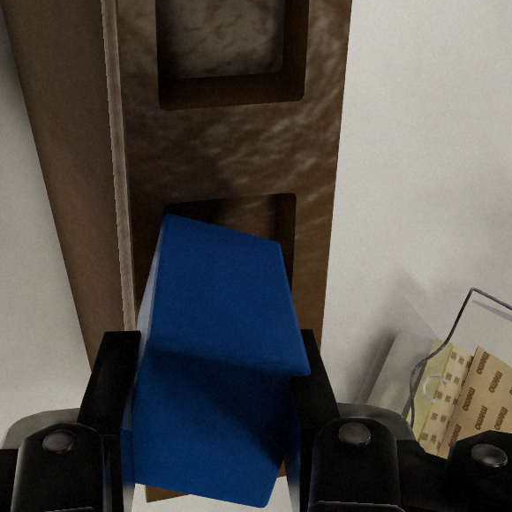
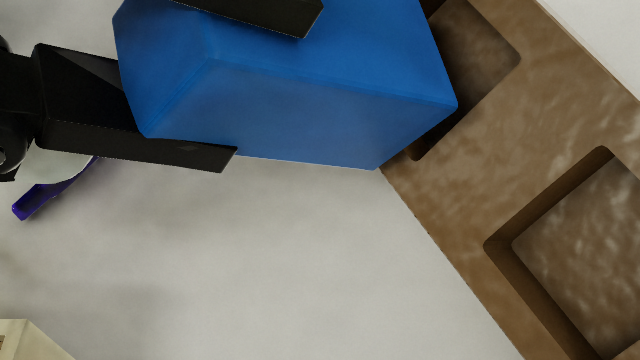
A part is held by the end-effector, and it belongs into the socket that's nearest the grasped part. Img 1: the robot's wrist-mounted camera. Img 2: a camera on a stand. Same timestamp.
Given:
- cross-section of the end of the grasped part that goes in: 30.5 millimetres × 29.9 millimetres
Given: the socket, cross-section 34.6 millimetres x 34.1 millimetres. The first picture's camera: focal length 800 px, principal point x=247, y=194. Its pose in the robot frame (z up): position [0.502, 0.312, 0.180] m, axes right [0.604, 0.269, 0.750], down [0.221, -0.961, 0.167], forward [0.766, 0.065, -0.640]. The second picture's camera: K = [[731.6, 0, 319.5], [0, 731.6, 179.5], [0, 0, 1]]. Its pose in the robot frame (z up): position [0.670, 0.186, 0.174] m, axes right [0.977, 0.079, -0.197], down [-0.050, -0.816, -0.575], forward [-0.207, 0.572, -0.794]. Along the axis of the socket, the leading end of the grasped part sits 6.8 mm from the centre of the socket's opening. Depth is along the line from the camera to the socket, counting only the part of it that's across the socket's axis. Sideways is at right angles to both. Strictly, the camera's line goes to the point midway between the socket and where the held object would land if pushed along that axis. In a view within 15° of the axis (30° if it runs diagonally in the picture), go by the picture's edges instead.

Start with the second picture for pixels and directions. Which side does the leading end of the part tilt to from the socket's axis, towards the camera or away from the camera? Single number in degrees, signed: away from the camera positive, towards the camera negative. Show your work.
Leading end at x=394, y=86
50 mm back along its center line: x=203, y=45
If it were straight, that would be at x=255, y=37
The difference has a component of 54.4 px away from the camera
At about 4.09 px/mm, that's 54.4 / 4.09 = 13.3 mm
Its rear end leans asin(13.3 / 50) = 15° that way, so its leading end points towards the camera
=> -15

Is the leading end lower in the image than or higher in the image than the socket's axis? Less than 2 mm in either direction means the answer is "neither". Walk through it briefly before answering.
Leading end at x=394, y=86, socket at x=422, y=62
Gap along the axis ≈ 6.8 mm
Pushed straight in, it lands at x=407, y=90
Its miss has a component of 32.0 px down in the image
Scale that way ≈ 4.3 px/mm
Offset = 32.0 / 4.3 = 7.4 mm
=> Lower

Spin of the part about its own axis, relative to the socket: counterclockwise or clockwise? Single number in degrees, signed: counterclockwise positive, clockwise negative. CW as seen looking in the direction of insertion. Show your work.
Across its leading end, its midline runs from x=376, y=32 to x=413, y=143
Matched to the socket, that would run from x=365, y=45 to x=425, y=131
So it's rolled about 16° clockwise
=> -16

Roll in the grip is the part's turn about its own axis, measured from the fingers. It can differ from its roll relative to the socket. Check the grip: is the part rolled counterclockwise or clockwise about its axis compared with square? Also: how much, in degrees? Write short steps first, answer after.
Across its leading end, its midline runs from x=376, y=32 to x=413, y=143
Square in the fingers, that would run from x=366, y=44 to x=424, y=132
So it's rolled about 15° clockwise
=> Clockwise, 15°

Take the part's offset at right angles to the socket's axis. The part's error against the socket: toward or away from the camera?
Away

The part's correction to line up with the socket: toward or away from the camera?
Toward

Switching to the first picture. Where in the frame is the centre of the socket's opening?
x=230, y=255

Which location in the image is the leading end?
x=209, y=281

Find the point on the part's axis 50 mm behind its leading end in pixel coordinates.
x=208, y=395

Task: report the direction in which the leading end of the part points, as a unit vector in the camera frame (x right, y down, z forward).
[-0.04, -0.33, 0.94]

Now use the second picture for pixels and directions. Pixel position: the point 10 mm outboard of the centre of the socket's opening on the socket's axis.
x=402, y=53

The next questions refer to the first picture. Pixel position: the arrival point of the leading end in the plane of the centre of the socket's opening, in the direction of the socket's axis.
x=203, y=266

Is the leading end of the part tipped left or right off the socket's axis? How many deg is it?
Right, 8°

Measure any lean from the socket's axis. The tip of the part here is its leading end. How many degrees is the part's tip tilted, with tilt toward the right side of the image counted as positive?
8°
